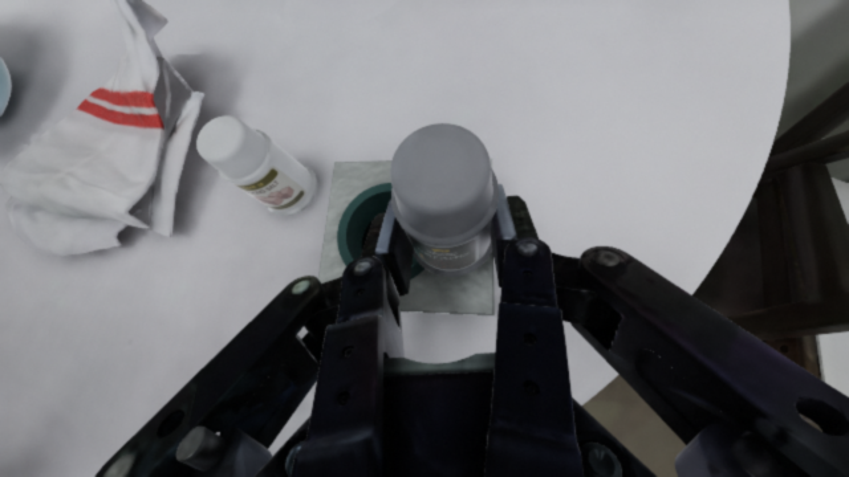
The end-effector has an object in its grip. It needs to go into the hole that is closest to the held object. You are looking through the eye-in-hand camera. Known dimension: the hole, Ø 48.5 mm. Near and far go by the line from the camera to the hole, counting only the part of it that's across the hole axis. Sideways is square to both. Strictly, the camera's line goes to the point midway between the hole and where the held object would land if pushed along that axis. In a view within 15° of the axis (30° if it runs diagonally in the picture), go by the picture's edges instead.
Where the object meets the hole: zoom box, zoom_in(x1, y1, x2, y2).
zoom_in(260, 40, 650, 430)
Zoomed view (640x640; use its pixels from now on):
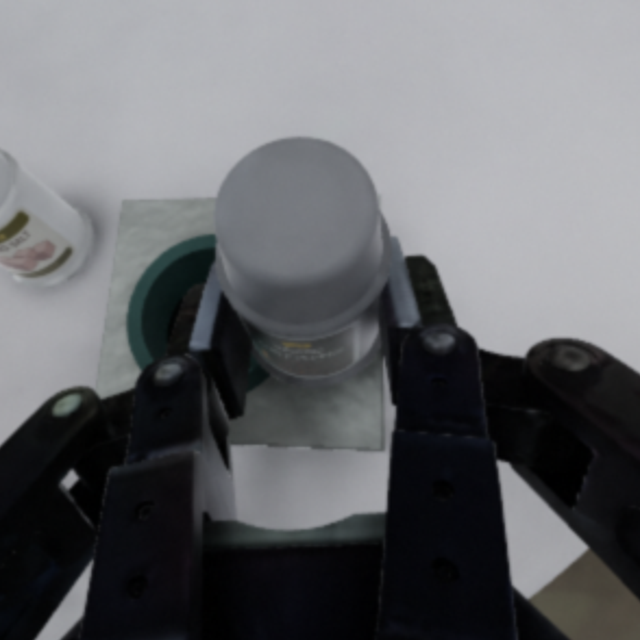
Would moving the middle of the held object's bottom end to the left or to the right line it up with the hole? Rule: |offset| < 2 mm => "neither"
Left
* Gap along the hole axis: 5.8 mm
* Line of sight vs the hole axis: 22 degrees
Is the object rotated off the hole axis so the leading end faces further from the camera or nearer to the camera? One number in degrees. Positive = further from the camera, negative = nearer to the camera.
-1
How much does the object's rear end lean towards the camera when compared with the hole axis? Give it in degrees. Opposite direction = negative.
-1
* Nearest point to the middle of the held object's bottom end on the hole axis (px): (205, 309)
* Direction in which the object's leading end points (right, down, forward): [0.14, 0.28, 0.95]
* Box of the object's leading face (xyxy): [243, 252, 386, 388]
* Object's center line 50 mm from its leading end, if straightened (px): (303, 252)
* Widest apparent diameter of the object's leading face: 143 px
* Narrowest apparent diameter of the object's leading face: 136 px
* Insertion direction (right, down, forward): [0.13, 0.26, 0.96]
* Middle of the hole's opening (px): (210, 314)
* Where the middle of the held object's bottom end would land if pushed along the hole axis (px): (314, 322)
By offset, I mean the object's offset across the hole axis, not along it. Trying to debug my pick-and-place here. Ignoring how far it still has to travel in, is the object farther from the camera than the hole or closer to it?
Closer
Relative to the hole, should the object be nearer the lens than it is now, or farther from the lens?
Farther
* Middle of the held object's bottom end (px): (313, 317)
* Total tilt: 1 degree
